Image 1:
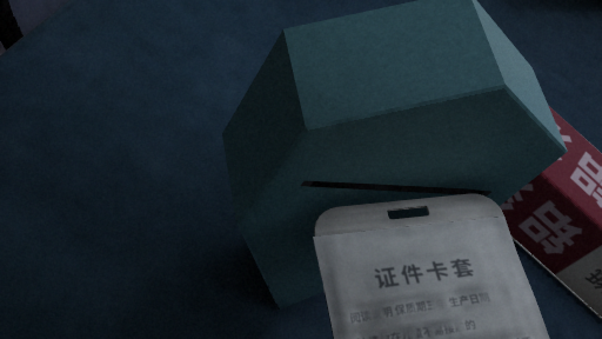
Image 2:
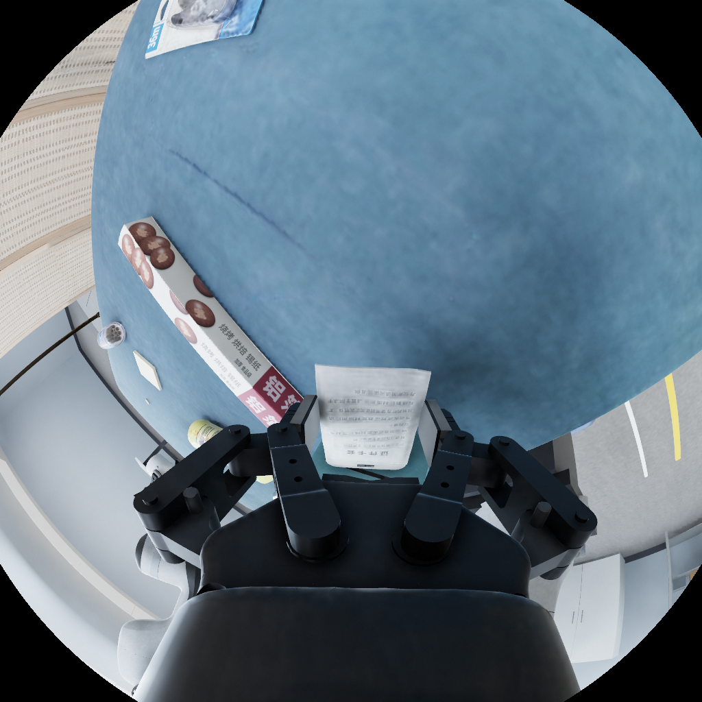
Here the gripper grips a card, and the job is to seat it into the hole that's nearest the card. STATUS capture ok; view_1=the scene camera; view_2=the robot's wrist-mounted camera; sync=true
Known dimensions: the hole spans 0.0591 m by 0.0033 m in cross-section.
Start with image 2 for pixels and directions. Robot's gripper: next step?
Roll the card 18° clockwise, as seen from its rear end. Move the card 0.0019 m towards the camera. Then slide it straight in.
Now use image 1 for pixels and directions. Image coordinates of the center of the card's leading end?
(403, 200)
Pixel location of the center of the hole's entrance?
(402, 188)
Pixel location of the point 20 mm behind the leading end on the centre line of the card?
(421, 262)
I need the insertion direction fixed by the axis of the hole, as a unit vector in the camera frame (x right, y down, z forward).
[-0.18, -0.85, 0.49]
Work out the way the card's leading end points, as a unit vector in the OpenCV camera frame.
[-0.18, -0.85, 0.50]
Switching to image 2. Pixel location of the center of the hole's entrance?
(365, 472)
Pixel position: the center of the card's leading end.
(365, 468)
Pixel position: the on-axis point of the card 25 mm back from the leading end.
(367, 450)
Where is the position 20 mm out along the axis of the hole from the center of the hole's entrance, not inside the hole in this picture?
(366, 458)
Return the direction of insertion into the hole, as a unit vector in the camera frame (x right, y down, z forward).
[0.01, 0.80, 0.60]
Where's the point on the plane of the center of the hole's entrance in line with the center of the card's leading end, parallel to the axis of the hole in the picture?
(365, 470)
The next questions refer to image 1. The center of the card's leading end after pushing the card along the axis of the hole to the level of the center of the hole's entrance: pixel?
(401, 191)
